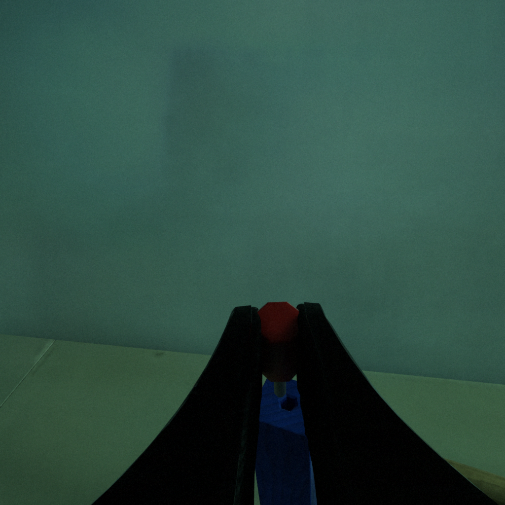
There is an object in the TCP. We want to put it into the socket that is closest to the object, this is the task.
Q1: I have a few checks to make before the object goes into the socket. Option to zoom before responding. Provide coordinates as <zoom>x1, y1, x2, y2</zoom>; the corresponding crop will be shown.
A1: <zoom>190, 320, 370, 500</zoom>
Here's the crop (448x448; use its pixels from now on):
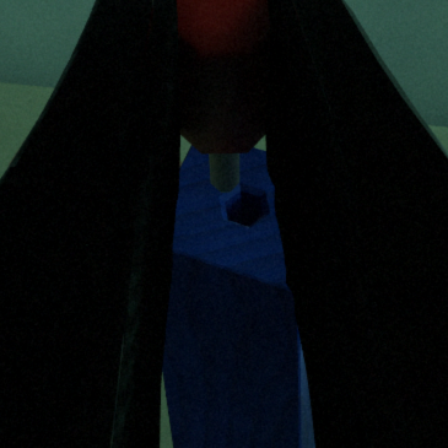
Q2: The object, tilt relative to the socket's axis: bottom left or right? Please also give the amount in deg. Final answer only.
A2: 1.1 degrees left
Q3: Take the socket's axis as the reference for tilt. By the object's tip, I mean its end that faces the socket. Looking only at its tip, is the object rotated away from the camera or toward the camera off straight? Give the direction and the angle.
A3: Away from the camera, 15.7°
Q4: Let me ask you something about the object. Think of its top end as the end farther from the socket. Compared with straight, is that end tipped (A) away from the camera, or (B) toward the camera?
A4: B
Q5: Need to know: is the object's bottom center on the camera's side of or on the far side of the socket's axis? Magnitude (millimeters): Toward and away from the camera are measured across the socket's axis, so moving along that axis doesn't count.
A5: 6.5 mm to the camera's side
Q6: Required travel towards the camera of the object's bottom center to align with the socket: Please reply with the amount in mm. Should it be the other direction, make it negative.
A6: -6.5
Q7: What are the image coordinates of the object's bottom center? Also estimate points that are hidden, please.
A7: (225, 185)
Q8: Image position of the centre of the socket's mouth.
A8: (244, 204)
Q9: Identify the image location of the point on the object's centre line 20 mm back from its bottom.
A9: (223, 120)
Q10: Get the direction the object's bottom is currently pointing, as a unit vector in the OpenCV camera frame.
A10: [0.06, 0.66, 0.75]
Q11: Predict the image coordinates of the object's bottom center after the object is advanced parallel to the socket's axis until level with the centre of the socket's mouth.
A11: (229, 243)
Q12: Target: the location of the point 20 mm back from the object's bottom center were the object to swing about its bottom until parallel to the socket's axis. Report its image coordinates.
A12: (217, 84)
